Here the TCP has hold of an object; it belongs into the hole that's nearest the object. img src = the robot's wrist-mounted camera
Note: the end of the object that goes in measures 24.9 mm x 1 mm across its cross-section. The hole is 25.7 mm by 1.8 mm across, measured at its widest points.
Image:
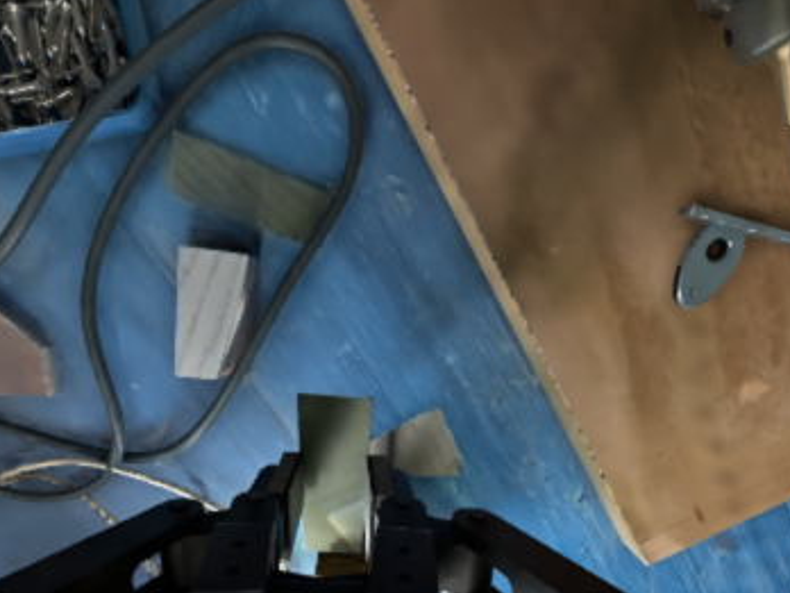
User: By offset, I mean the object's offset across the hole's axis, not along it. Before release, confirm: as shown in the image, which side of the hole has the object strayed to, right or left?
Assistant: Left
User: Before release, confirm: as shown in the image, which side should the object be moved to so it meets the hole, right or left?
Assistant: Right
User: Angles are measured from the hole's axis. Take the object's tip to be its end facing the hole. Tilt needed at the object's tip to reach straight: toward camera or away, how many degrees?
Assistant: Toward, 12°
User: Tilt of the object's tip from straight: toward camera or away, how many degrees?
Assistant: Away, 12°
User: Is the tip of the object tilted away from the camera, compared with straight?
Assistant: Yes
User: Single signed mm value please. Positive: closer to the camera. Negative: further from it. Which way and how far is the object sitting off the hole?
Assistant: -2.5
